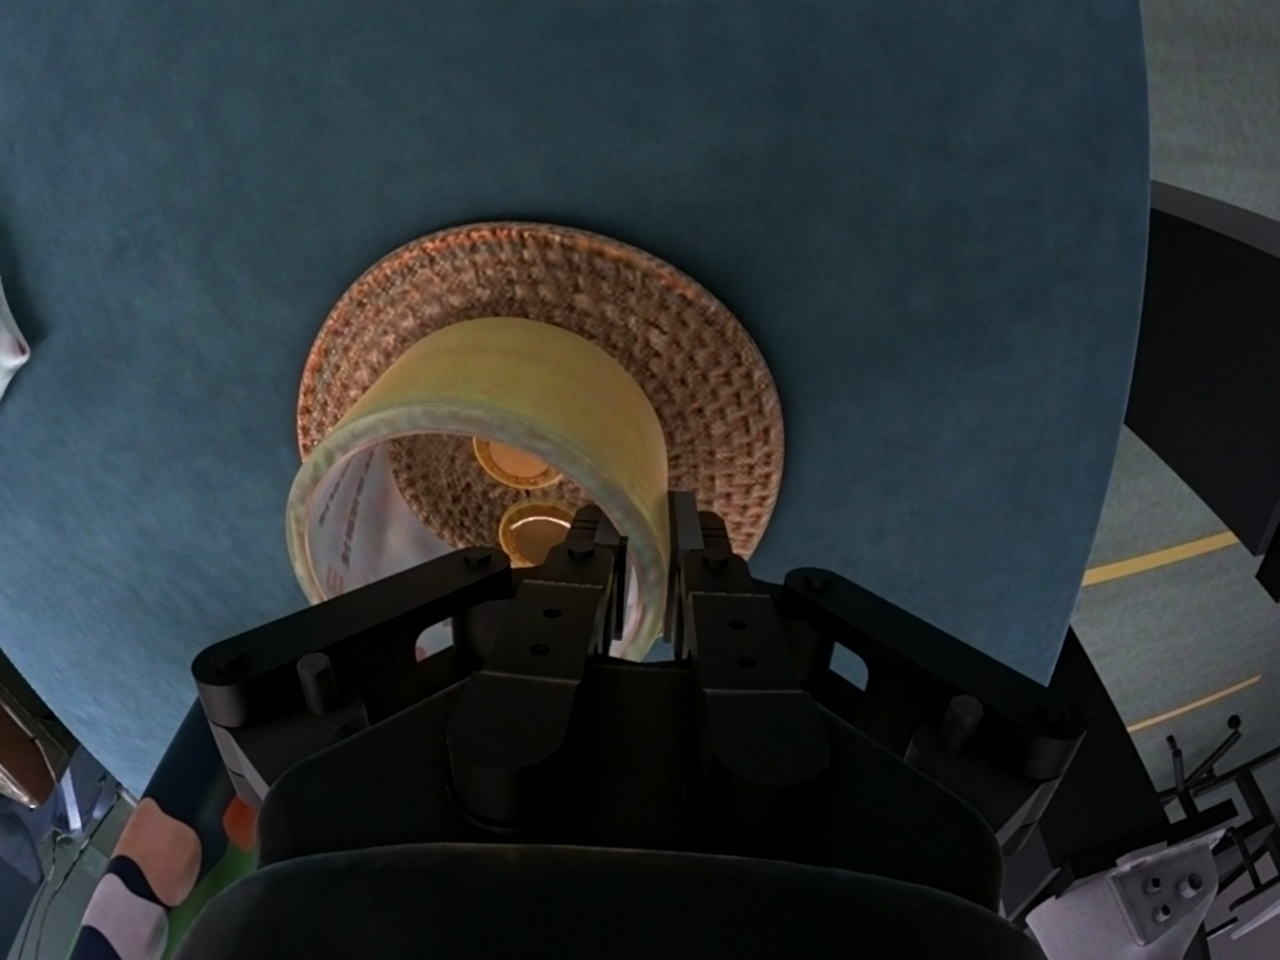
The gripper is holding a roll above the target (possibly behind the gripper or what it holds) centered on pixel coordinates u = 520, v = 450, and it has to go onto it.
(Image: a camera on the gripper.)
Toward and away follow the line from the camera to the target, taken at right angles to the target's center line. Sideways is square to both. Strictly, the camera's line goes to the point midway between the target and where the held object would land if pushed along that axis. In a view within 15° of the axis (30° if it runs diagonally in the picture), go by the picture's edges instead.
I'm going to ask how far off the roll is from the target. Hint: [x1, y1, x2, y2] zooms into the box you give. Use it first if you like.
[320, 170, 830, 680]
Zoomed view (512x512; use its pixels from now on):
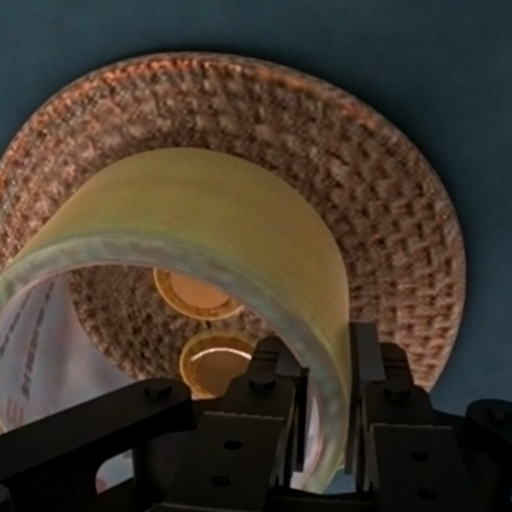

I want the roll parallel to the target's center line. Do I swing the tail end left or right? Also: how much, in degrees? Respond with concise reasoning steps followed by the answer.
Leading end at (192, 296)
30 mm back along its center line: (168, 358)
If it were straight, that would be at (167, 359)
The difference has a component of 0.5 px right
At about 4.0 px/mm, that's 0.5 / 4.0 = 0.1 mm
Its tail end leans asin(0.1 / 30) = 0° that way
=> 0 degrees

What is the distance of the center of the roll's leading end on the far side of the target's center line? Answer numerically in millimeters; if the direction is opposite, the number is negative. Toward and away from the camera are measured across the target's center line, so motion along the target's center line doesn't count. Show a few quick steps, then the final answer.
Leading end at (192, 296), target at (201, 281)
Gap along the axis ≈ 1.7 mm
Pushed straight on, it lands at (193, 293)
Its miss has a component of 14.4 px farther from the camera
Scale that way ≈ 2.91 px/mm
Offset = 14.4 / 2.91 = 4.9 mm
=> 4.9

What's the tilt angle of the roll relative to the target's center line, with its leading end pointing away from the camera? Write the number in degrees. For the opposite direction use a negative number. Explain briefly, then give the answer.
Leading end at (192, 296)
30 mm back along its center line: (168, 358)
If it were straight, that would be at (167, 359)
The difference has a component of 0.8 px closer to the camera
At about 3.06 px/mm, that's 0.8 / 3.06 = 0.3 mm
Its tail end leans asin(0.3 / 30) = 1° that way, so its leading end points farther from the camera
=> 1

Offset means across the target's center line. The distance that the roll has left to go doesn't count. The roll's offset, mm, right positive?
-0.7 mm

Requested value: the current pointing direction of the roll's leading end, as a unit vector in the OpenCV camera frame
[0.04, -0.53, 0.85]

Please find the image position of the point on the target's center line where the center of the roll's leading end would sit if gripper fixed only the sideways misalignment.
(200, 284)
